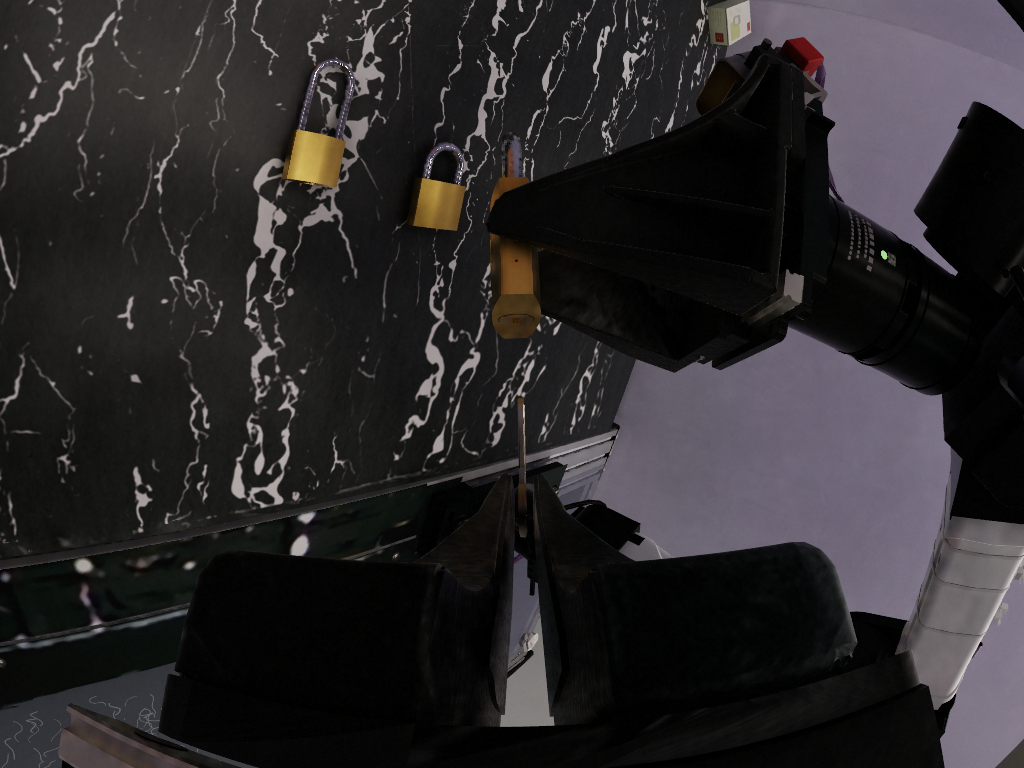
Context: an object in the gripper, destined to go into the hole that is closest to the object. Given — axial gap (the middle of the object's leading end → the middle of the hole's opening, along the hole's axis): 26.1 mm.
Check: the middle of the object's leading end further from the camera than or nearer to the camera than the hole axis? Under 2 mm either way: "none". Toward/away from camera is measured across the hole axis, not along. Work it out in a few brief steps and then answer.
Leading end at (520, 398), hole at (516, 320)
Gap along the axis ≈ 26.1 mm
Pushed straight in, it lands at (518, 314)
Its miss has a component of 6.2 px nearer to the camera
Scale that way ≈ 0.93 px/mm
Offset = 6.2 / 0.93 = 6.7 mm
Answer: Nearer
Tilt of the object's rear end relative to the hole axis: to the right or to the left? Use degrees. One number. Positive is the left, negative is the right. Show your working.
Leading end at (520, 398)
30 mm back along its center line: (522, 498)
If it were straight, that would be at (523, 499)
The difference has a component of 1.2 px to the left
At about 3.38 px/mm, that's 1.2 / 3.38 = 0.4 mm
Its rear end leans asin(0.4 / 30) = 1° that way, so its leading end points to the right
Answer: 1
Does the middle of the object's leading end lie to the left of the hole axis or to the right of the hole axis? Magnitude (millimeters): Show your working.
Leading end at (520, 398), hole at (516, 320)
Gap along the axis ≈ 26.1 mm
Pushed straight in, it lands at (518, 314)
Its miss has a component of 1.9 px to the right
Scale that way ≈ 3.18 px/mm
Offset = 1.9 / 3.18 = 0.6 mm
Answer: 0.6 mm right
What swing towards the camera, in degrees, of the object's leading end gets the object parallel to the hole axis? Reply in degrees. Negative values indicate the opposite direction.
-5
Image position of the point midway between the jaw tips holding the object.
(520, 468)
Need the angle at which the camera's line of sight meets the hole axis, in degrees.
73
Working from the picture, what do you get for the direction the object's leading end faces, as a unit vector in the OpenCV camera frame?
[-0.02, -1.00, 0.07]
